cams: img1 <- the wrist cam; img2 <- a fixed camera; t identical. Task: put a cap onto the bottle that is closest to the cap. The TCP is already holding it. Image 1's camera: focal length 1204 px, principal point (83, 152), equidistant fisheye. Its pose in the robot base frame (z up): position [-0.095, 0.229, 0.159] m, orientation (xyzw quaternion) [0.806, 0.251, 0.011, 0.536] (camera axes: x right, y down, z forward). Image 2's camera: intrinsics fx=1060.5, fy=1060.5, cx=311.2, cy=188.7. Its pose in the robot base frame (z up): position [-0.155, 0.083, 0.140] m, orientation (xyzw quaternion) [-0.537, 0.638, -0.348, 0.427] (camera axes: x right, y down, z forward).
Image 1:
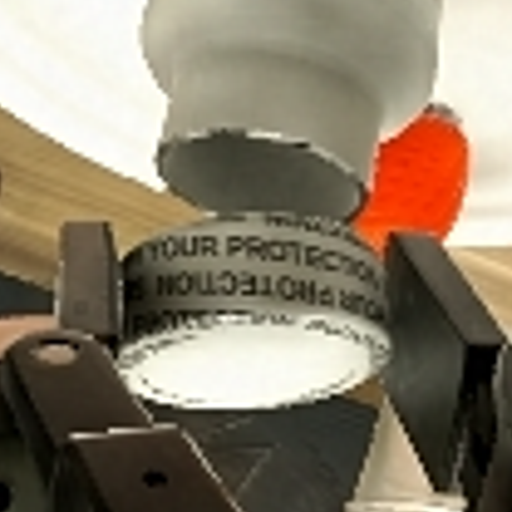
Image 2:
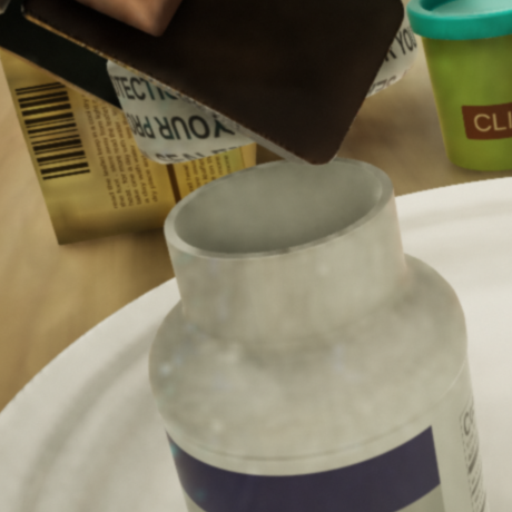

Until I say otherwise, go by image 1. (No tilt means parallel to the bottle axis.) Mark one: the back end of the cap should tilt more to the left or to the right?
left
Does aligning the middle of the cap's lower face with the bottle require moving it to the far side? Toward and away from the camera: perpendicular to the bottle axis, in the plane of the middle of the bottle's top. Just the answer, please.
No
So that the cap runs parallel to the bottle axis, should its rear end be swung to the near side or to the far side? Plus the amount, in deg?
Far side, 3 degrees
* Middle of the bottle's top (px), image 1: (260, 185)
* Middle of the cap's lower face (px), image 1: (245, 269)
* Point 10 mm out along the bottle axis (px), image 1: (247, 247)
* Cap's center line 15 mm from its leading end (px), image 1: (252, 367)
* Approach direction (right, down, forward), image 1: [0.25, -0.87, 0.43]
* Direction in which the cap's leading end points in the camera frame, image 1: [0.00, -0.87, 0.50]
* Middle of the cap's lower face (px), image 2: (284, 113)
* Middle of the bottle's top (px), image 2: (277, 202)
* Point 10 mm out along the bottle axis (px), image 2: (263, 135)
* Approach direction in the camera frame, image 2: [0.17, 0.90, 0.39]
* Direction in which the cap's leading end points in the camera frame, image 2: [0.34, 0.92, 0.19]
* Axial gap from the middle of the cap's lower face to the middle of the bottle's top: 11.8 mm
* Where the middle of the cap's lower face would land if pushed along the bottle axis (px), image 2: (299, 192)
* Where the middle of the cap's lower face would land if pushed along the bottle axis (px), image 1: (261, 196)
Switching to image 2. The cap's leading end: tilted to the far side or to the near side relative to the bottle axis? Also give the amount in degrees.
Near side, 12 degrees
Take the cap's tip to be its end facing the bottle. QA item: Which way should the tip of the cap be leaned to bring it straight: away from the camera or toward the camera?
The tip should be leaned 12° away from the camera.
